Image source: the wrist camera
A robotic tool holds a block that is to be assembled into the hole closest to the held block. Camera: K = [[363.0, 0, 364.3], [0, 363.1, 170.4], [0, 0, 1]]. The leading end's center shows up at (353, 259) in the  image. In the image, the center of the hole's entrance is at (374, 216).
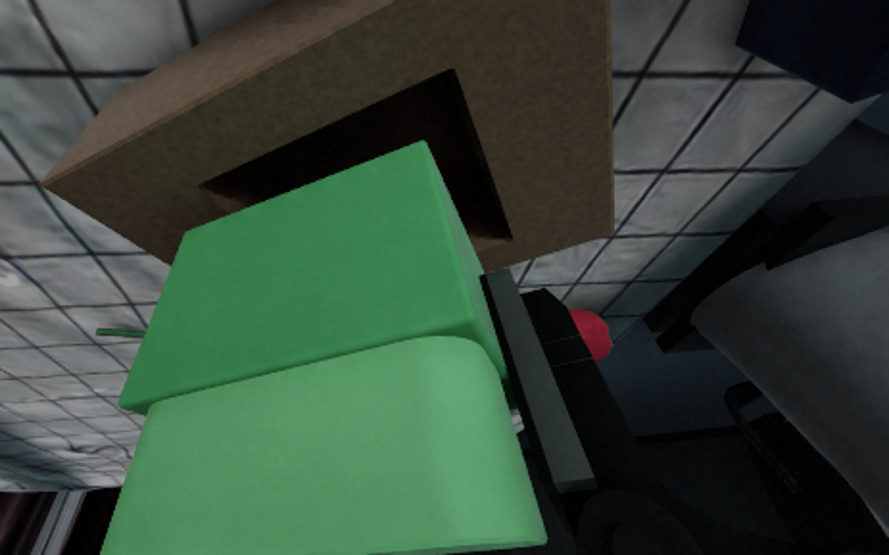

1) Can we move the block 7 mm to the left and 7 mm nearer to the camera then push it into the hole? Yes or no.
No. That move goes the wrong way. Move the block 7 mm to the right and 7 mm nearer to the camera. Then push it straight in.
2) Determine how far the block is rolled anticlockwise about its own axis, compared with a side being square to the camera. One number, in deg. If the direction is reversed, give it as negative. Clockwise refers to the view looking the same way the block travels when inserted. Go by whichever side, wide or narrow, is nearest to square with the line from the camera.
24.9
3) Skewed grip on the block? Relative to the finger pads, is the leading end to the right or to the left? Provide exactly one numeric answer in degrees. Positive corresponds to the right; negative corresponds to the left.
-0.5
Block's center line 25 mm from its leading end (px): (357, 353)
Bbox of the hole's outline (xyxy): [196, 66, 514, 300]
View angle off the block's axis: 55.8 deg
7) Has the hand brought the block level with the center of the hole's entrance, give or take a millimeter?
No
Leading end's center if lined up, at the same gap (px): (378, 242)
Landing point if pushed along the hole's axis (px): (352, 233)
